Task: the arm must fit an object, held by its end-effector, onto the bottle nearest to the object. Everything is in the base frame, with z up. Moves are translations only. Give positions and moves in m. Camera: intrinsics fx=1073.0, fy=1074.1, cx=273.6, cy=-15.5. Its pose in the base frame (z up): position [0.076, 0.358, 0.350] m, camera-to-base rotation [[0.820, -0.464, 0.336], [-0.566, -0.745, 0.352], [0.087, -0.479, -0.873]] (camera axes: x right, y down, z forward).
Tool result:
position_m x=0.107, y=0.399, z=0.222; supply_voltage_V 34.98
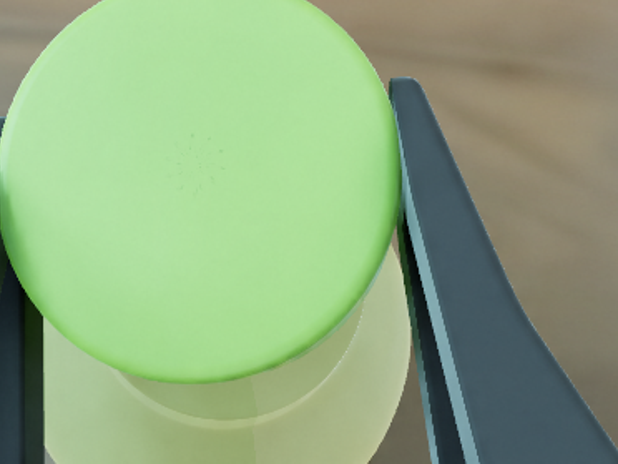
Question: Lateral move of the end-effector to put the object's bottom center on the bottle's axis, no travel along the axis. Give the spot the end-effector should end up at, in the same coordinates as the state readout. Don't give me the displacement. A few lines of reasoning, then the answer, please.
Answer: Now at x=0.107, y=0.399, z=0.222
Move by x=-0.002, y=-0.007, z=0.000
x: 0.107 - 0.002 = 0.105
y: 0.399 - 0.007 = 0.392
z: 0.222 + 0.000 = 0.222
=> x=0.105, y=0.392, z=0.222
